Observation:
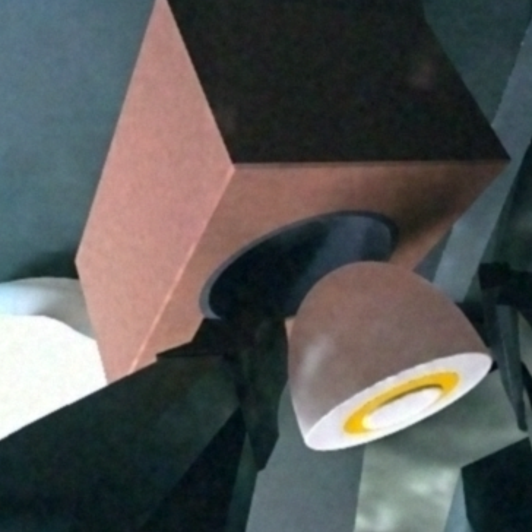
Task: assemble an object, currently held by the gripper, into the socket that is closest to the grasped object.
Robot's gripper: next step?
Shift the object 7 mm left. Then slide it straight in.
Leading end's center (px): [341, 274]
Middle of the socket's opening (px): [302, 273]
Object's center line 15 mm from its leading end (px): [370, 338]
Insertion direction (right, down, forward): [-0.38, -0.82, 0.43]
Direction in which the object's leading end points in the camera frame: [-0.38, -0.81, 0.45]
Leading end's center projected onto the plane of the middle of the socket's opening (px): [334, 259]
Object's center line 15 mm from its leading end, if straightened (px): [370, 339]
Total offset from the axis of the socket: 7 mm
